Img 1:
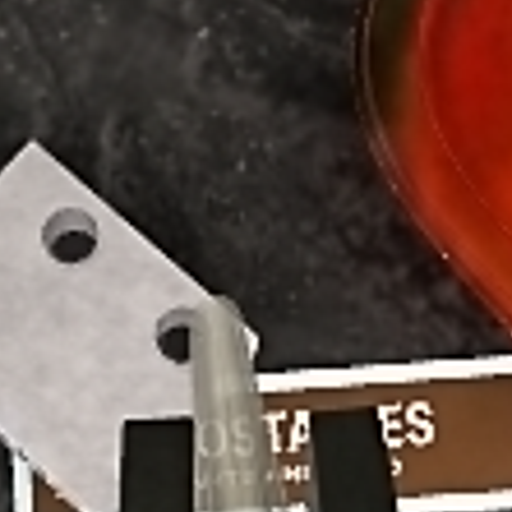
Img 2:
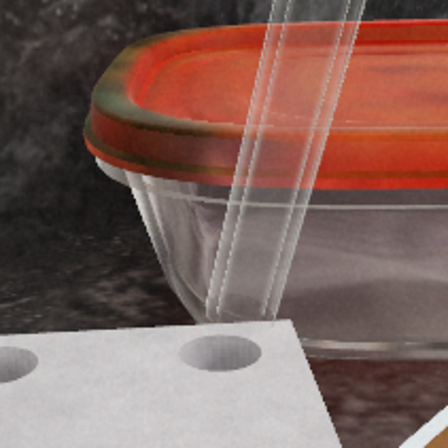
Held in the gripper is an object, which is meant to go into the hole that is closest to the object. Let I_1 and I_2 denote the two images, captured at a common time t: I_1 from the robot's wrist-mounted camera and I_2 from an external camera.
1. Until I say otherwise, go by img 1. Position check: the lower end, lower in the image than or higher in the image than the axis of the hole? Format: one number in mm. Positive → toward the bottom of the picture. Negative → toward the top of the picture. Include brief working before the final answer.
Lower end at [216, 321], hole at [183, 334]
Gap along the axis ≈ 2.9 mm
Pushed straight in, it lands at [215, 324]
Its miss has a component of 10.4 px toward the top of the picture
Scale that way ≈ 5.04 px/mm
Offset = 10.4 / 5.04 = 2.1 mm
=> -2.1
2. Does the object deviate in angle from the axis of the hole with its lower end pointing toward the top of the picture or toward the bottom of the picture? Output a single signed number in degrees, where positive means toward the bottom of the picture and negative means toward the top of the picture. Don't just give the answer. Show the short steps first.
Lower end at [216, 321]
50 mm back along its center line: [220, 353]
If it were straight, that would be at [223, 267]
The difference has a component of 83.6 px toward the bottom of the picture
At about 5.84 px/mm, that's 83.6 / 5.84 = 14.3 mm
Its upper end leans asin(14.3 / 50) = 17° that way, so its lower end points toward the top of the picture
=> -17
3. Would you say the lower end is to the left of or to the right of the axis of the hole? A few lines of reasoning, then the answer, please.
Lower end at [216, 321], hole at [183, 334]
Gap along the axis ≈ 2.9 mm
Pushed straight in, it lands at [215, 324]
Its miss has a component of 32.8 px to the right
Scale that way ≈ 5.12 px/mm
Offset = 32.8 / 5.12 = 6.4 mm
=> right
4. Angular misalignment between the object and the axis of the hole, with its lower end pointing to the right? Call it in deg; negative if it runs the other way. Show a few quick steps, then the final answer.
Lower end at [216, 321]
50 mm back along its center line: [220, 353]
If it were straight, that would be at [223, 267]
The difference has a component of 3.8 px to the left
At about 5.94 px/mm, that's 3.8 / 5.94 = 0.6 mm
Its upper end leans asin(0.6 / 50) = 1° that way, so its lower end points to the right
=> 1
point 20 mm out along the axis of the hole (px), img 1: [184, 315]
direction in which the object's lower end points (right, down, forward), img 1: [0.08, -0.20, 0.98]
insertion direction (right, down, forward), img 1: [0.07, 0.08, 0.99]
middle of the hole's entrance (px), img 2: [220, 352]
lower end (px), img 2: [239, 314]
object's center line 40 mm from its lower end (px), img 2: [311, 32]
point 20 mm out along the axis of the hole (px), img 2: [217, 209]
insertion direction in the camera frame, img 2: [0.02, 0.89, 0.45]
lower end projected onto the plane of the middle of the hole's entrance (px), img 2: [239, 333]
